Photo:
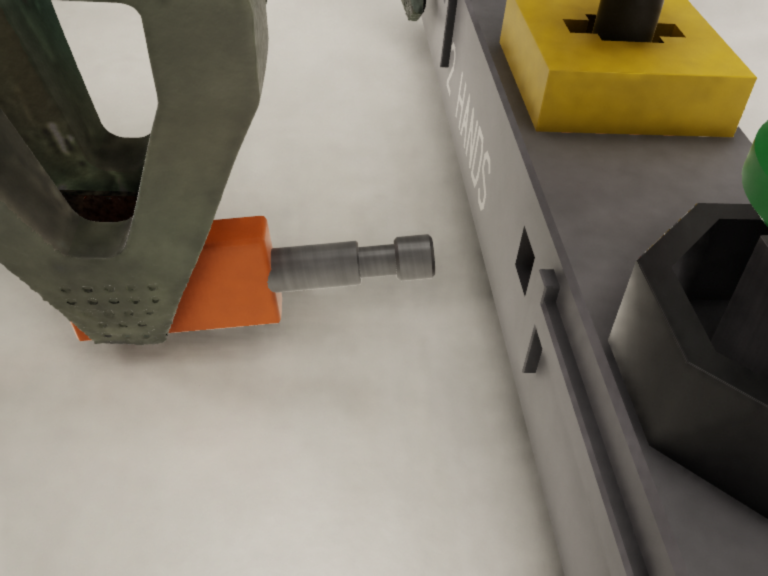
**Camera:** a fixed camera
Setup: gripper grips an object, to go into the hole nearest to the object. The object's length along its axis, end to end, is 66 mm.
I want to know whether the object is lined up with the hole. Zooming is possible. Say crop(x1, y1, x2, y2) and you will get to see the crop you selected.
crop(240, 0, 610, 370)
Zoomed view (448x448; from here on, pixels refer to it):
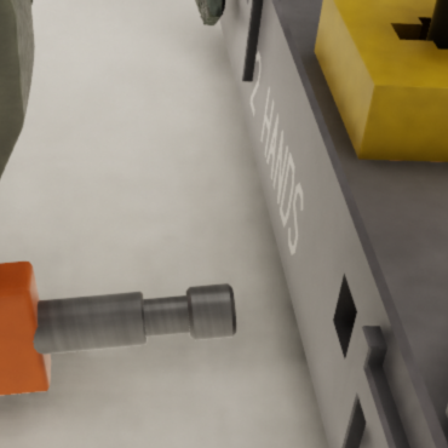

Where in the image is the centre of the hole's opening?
(344, 316)

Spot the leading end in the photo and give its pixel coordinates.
(233, 309)

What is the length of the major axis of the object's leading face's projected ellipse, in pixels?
54 px

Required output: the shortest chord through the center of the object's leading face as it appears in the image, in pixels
4 px

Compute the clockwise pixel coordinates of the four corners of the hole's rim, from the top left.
(344, 272), (357, 311), (345, 360), (333, 320)

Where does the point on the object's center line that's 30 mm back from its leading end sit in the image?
(31, 328)

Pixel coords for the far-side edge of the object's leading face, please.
(232, 309)

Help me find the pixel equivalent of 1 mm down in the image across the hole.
6.6

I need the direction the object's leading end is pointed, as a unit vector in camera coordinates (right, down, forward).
[1.00, -0.09, 0.00]

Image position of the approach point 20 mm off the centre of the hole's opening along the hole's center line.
(213, 315)

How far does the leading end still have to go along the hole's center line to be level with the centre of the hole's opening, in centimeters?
1.7 cm

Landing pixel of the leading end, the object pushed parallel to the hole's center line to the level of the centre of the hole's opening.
(347, 310)

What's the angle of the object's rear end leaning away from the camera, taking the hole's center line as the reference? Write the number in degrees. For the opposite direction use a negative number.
5

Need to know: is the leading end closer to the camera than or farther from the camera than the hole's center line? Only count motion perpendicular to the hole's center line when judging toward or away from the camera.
closer
